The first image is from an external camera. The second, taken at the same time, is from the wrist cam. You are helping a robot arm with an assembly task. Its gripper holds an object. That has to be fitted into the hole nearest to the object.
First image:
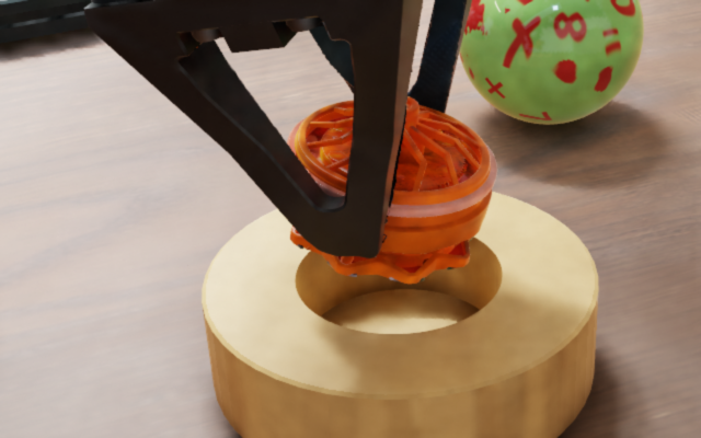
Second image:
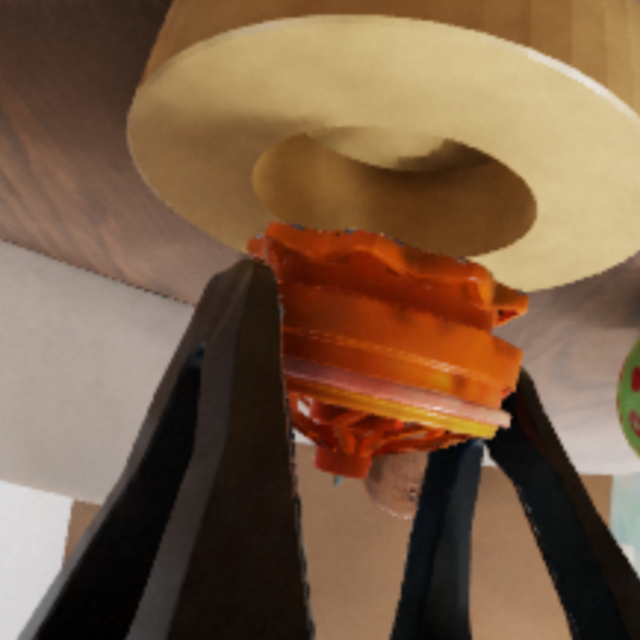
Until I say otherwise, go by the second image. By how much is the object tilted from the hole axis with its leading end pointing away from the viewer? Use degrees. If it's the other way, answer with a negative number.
-8
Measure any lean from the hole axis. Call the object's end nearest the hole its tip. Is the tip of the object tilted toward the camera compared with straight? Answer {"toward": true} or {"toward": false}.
{"toward": true}
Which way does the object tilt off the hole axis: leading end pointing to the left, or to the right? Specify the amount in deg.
Right, 6°
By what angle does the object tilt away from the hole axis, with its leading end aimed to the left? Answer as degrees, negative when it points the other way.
-6
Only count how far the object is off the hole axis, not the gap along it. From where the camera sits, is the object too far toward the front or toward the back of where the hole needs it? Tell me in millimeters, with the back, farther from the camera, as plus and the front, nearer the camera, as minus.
-3.8 mm
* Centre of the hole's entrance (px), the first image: (398, 273)
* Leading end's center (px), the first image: (381, 226)
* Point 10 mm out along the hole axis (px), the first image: (396, 240)
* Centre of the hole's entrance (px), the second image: (393, 205)
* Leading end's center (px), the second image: (387, 271)
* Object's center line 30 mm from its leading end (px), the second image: (346, 440)
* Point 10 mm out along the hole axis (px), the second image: (386, 254)
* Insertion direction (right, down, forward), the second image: [0.12, -0.92, 0.39]
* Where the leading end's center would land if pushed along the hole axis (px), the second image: (398, 197)
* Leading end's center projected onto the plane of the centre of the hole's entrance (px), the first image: (383, 275)
